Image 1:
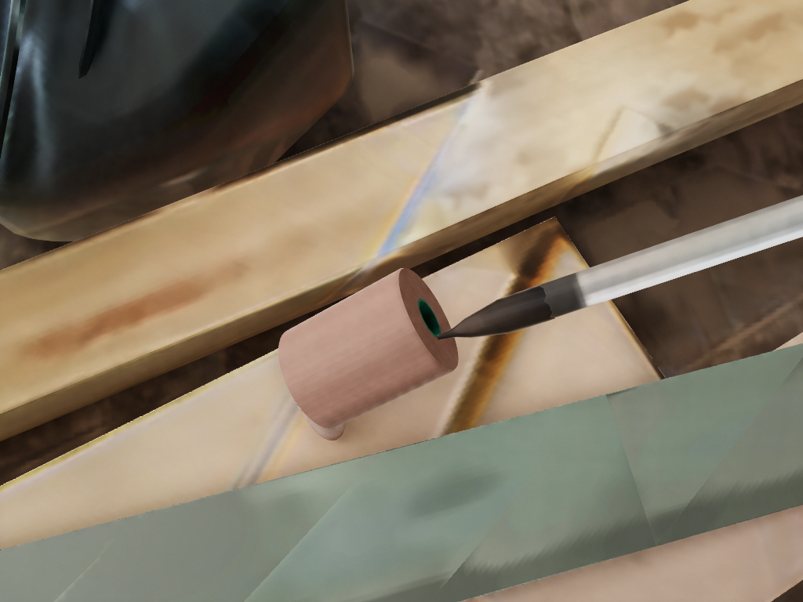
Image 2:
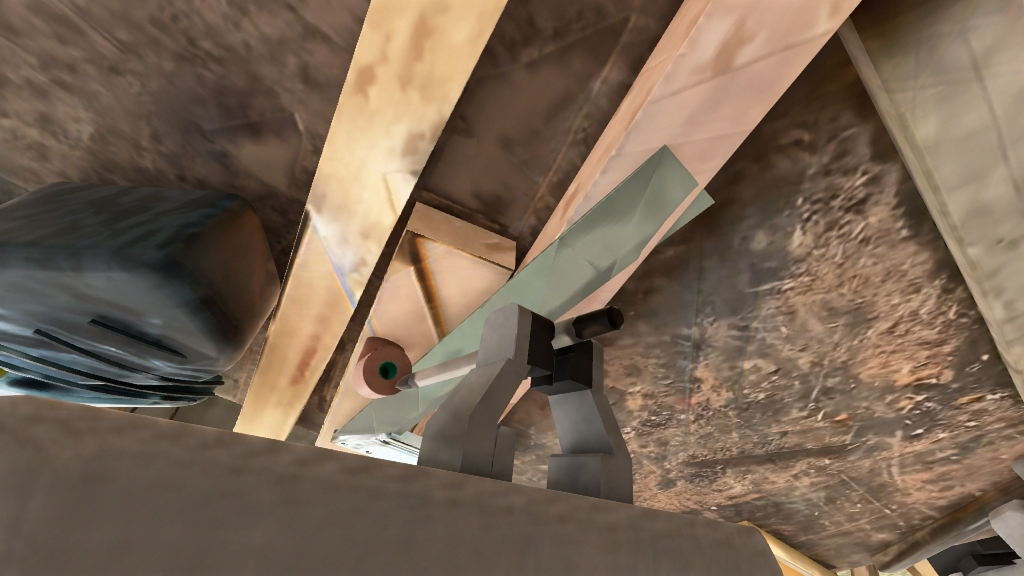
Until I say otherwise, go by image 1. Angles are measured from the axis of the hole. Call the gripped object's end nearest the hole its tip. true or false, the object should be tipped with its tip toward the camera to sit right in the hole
false
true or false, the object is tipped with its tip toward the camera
true
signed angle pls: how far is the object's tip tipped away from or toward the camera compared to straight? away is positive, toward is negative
-4°
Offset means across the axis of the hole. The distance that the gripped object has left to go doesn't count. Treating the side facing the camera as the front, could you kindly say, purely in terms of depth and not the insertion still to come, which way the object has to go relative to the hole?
Toward the back
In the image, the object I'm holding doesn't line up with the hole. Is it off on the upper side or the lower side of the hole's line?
lower
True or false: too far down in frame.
True
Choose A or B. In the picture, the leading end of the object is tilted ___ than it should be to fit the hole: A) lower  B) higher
B
